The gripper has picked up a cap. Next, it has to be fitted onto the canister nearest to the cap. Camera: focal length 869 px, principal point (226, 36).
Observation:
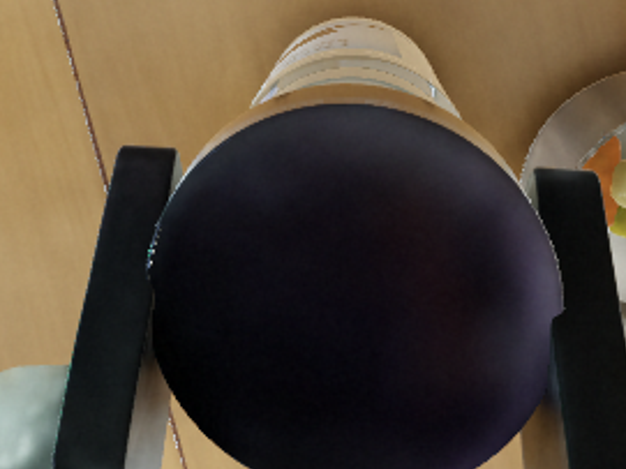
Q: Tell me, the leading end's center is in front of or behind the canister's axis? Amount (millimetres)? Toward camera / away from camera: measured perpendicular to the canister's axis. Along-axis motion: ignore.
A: In front, 1.9 mm

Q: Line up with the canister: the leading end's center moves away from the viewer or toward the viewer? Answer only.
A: Away

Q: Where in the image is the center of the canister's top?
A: (351, 198)

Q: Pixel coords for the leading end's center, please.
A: (347, 265)

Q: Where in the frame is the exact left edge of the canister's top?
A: (228, 192)

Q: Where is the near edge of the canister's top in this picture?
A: (353, 75)

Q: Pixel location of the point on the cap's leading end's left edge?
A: (165, 256)

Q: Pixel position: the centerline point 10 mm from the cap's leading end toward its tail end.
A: (347, 301)

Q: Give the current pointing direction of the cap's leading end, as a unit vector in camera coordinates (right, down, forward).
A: [0.14, -0.13, 0.98]

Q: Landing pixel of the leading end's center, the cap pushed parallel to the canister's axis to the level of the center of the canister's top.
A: (349, 186)

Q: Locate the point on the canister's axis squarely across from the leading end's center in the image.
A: (350, 281)

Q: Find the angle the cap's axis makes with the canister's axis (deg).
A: 1°
